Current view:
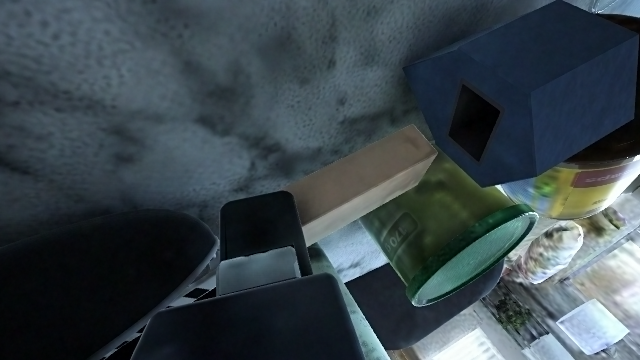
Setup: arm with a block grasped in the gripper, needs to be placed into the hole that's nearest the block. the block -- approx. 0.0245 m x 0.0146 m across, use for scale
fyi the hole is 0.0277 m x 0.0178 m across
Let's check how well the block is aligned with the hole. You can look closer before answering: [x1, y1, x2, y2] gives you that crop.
[200, 0, 560, 360]
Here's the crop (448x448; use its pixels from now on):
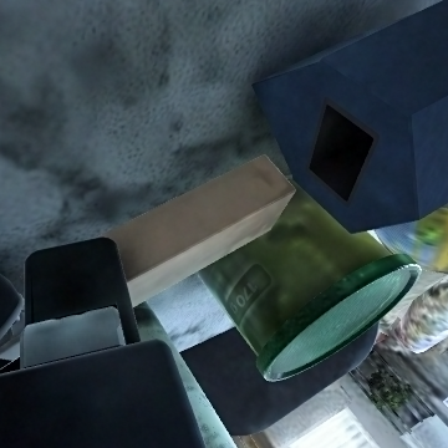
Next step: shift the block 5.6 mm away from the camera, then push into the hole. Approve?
Not yet. That move goes the wrong way. Tilt the block's tail end 5° away from the camera, pivoting on its leading end. Turn it 11° counterclockwise, as seen from its tail end. Move the block 5.6 mm toward the camera. Then slide it straight in.
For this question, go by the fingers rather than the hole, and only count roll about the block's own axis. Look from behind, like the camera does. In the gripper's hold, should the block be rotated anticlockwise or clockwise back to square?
It should be rotated anticlockwise by 19 degrees.
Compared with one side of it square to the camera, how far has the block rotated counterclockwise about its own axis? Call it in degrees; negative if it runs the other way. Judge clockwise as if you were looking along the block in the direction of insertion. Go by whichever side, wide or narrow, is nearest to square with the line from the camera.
20
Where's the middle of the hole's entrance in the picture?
(337, 155)
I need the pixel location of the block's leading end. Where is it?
(268, 194)
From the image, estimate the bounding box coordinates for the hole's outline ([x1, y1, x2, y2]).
[308, 103, 374, 202]
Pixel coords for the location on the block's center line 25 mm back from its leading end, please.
(201, 229)
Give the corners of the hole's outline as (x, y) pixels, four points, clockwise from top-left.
(326, 103), (374, 138), (346, 202), (308, 168)
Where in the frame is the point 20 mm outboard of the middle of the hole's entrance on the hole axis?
(284, 183)
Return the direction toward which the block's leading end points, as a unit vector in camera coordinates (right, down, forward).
[0.86, -0.43, 0.28]
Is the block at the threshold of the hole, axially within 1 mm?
no
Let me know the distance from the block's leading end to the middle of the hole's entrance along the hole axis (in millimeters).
23.3
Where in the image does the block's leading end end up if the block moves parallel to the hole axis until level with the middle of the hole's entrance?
(327, 161)
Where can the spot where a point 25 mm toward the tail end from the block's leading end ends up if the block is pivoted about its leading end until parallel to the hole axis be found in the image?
(199, 230)
